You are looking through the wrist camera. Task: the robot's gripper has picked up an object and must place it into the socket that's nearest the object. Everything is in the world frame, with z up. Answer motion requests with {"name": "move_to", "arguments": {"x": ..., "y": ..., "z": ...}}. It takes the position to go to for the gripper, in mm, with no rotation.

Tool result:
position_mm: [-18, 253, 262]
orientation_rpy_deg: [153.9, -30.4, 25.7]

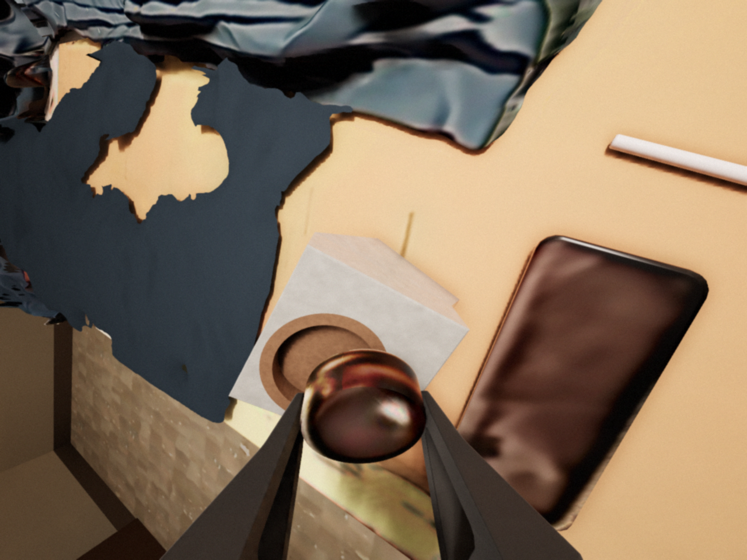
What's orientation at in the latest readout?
[153.9, -30.4, 25.7]
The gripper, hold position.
{"name": "move_to", "arguments": {"x": -18, "y": 253, "z": 262}}
